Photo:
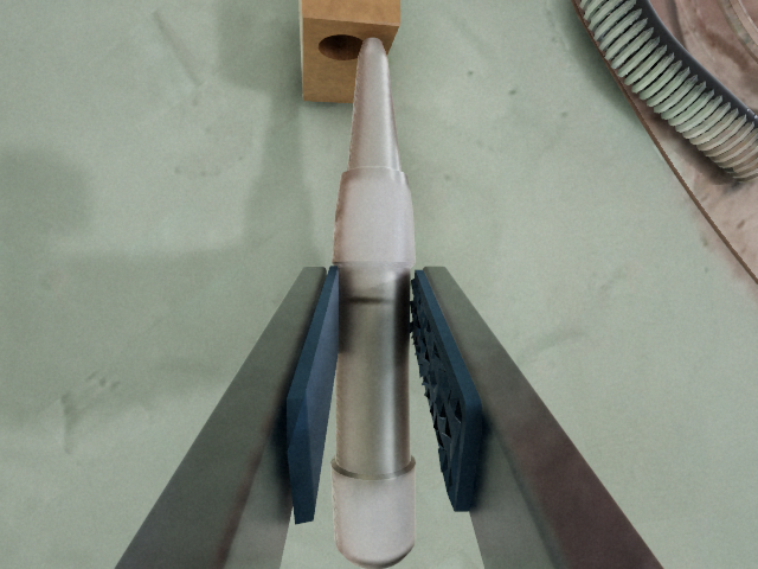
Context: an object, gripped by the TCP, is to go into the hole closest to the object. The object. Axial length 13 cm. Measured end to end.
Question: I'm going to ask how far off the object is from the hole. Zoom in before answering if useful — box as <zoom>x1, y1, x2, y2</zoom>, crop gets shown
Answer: <zoom>220, 0, 510, 290</zoom>
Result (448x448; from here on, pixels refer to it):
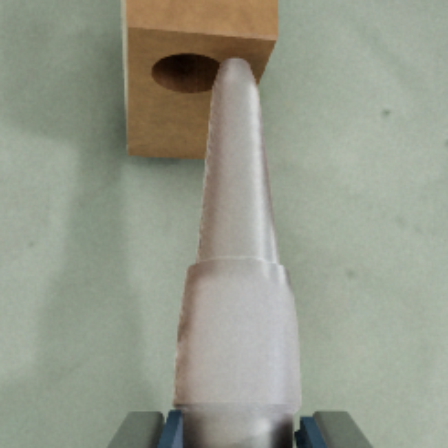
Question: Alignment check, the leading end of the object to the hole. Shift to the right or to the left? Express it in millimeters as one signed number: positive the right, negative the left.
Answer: -8.0
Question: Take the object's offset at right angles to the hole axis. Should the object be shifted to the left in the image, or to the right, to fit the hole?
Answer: It should be shifted to the left.
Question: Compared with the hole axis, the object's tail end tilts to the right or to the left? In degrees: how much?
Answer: left, 2°
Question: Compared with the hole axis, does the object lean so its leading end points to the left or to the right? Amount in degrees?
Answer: right, 2°
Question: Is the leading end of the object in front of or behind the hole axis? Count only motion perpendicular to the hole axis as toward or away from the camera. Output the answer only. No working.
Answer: in front
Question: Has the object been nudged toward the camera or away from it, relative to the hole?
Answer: Toward it
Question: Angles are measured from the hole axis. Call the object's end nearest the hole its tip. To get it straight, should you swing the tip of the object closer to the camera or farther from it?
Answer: closer
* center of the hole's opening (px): [189, 74]
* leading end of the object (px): [234, 67]
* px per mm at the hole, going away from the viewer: 3.1
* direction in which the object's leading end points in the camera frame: [-0.01, -1.00, 0.02]
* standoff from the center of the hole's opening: 1.5 mm
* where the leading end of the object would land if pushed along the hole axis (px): [234, 57]
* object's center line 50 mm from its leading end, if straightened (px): [243, 363]
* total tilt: 6°
